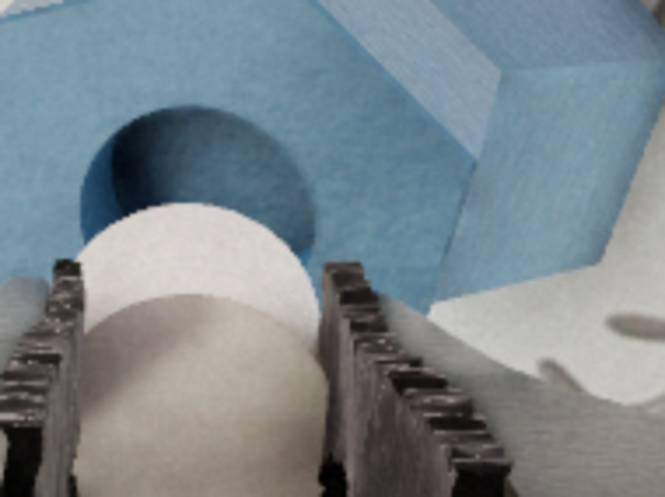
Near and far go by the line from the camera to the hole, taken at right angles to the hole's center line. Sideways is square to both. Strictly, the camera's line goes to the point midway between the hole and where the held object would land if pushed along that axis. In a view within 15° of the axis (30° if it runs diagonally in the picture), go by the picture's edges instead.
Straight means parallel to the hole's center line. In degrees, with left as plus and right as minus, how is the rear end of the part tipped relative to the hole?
-9°

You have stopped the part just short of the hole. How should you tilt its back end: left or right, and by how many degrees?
Left, 9°

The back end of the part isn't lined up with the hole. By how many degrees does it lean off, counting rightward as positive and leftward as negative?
+9°

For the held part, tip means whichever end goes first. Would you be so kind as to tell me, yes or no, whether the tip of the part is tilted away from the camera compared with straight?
Yes

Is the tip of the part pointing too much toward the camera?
No

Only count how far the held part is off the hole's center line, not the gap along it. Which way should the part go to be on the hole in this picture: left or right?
left

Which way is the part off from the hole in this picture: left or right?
right

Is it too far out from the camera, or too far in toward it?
Too far in toward the camera, 3.8 mm.

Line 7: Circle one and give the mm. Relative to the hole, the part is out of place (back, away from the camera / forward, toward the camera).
Forward, toward the camera, 3.8 mm
